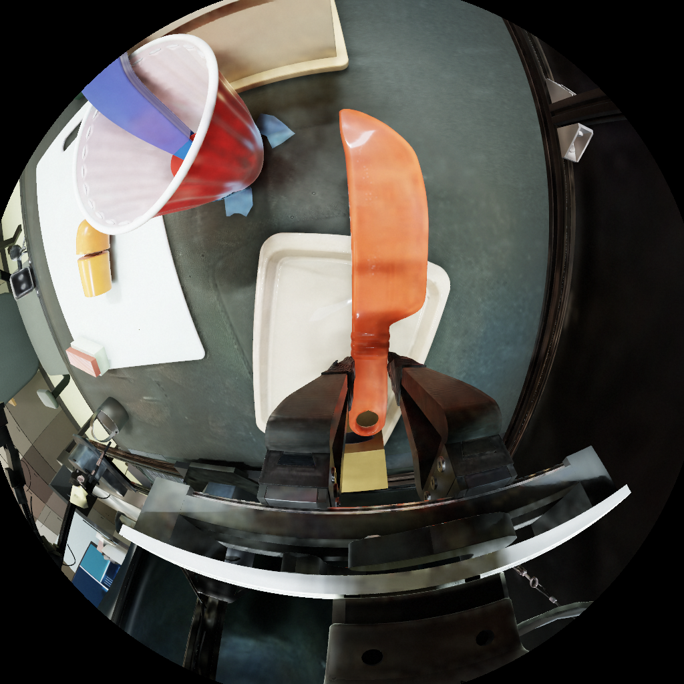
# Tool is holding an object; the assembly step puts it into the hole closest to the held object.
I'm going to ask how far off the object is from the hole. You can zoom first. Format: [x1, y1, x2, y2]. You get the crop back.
[260, 300, 450, 490]
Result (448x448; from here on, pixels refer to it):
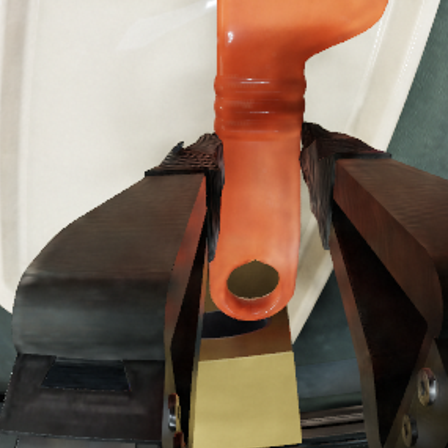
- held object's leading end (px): (249, 315)
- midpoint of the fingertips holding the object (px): (259, 139)
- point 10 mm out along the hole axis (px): (216, 302)
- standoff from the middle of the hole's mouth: 1 mm
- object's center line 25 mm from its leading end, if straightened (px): (238, 258)
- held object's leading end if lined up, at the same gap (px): (221, 322)
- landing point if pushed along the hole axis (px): (249, 316)
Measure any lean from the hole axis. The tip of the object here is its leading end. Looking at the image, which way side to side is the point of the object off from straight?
Left
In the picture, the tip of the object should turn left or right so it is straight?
right
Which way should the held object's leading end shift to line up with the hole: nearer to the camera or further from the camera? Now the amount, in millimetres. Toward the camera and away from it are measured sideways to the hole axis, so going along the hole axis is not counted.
1 mm nearer
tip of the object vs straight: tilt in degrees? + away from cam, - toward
-2°
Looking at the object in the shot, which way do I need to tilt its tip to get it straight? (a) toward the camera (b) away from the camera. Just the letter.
b
